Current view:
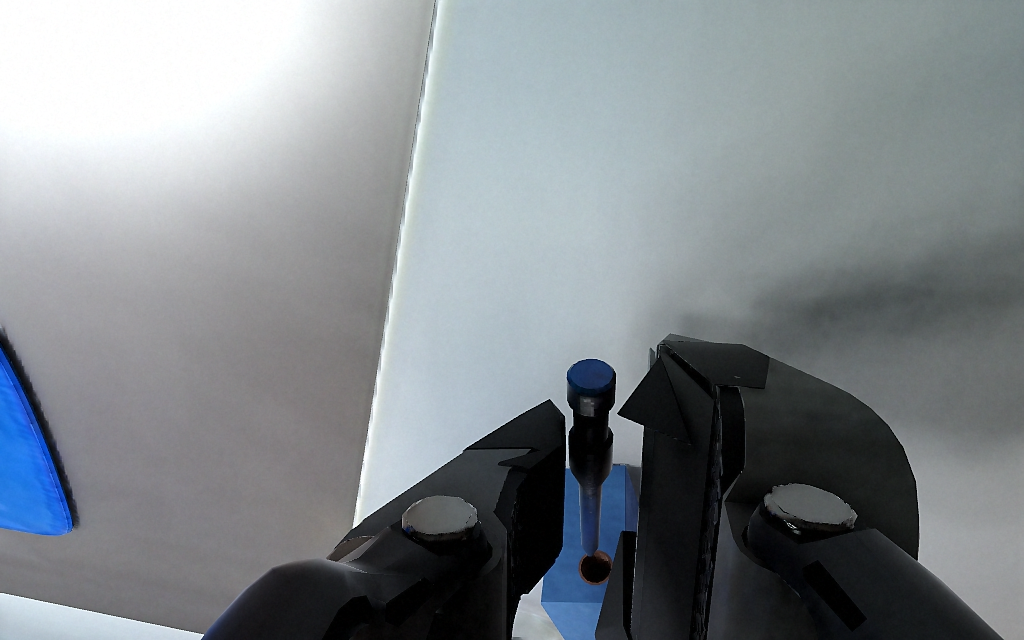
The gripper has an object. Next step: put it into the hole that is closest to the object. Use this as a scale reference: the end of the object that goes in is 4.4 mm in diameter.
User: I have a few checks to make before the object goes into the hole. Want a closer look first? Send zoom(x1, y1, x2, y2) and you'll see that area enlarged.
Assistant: zoom(500, 450, 650, 600)
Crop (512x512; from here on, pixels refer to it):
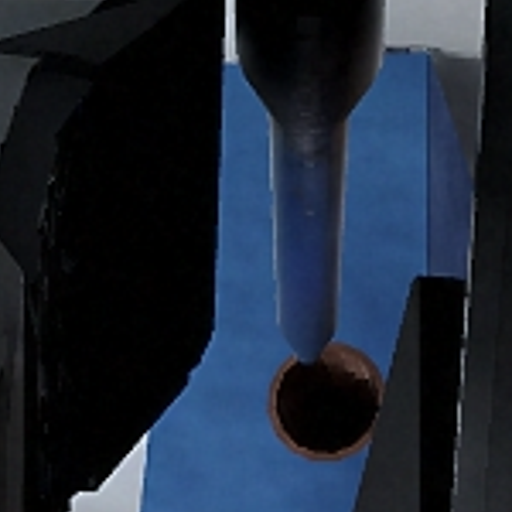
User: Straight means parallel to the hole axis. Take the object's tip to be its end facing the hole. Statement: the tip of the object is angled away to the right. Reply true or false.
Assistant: false
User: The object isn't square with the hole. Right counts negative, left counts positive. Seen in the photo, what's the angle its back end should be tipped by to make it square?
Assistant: 13°
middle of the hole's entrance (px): (326, 400)
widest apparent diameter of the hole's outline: 106 px
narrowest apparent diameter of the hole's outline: 100 px
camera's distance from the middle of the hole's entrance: 15.0 cm
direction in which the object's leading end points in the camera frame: [0.08, 0.78, 0.62]
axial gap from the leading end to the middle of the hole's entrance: 7 mm
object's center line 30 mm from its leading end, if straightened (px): (188, 103)
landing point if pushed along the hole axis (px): (330, 401)
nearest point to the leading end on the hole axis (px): (303, 351)
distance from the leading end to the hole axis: 0 mm
